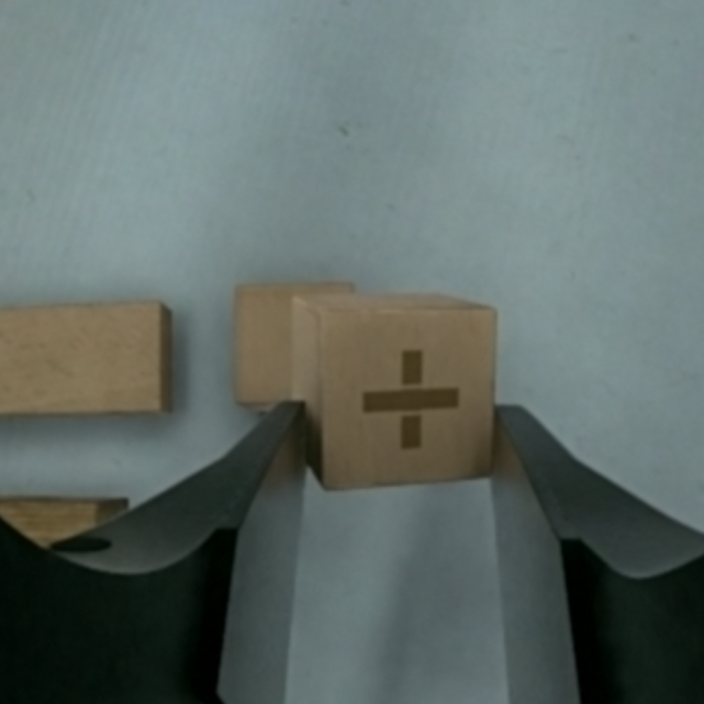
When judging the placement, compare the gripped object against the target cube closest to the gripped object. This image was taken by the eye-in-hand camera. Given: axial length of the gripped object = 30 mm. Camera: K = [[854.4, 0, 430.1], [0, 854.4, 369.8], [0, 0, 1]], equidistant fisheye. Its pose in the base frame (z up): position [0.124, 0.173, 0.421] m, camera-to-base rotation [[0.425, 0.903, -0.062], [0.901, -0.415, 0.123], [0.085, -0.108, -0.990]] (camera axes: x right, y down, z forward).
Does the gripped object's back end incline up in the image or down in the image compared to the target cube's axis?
Down
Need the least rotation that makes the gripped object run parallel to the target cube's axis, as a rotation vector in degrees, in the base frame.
[6, -20, 0]
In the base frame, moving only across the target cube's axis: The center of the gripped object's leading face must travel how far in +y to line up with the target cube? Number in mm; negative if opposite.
-11.3
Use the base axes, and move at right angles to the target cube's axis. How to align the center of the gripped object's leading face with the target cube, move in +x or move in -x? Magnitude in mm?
17.4 mm -x
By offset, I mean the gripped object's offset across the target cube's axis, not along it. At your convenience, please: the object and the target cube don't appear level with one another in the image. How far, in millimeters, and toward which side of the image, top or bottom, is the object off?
Toward the bottom, 10.9 mm
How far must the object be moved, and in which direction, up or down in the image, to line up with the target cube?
10.9 mm up
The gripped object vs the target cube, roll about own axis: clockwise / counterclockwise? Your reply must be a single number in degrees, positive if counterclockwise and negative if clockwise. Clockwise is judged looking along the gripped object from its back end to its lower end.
+1
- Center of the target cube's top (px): [293, 342]
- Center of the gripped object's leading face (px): [366, 368]
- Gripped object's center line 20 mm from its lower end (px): [394, 388]
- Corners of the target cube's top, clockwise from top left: [233, 283], [354, 280], [356, 402], [233, 405]
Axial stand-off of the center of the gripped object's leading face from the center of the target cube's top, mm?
Unclear from nearly end-on: roughly 34 to 56 mm. A look from the side would help.
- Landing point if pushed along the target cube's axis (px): [364, 387]
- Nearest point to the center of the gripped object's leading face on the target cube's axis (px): [278, 312]
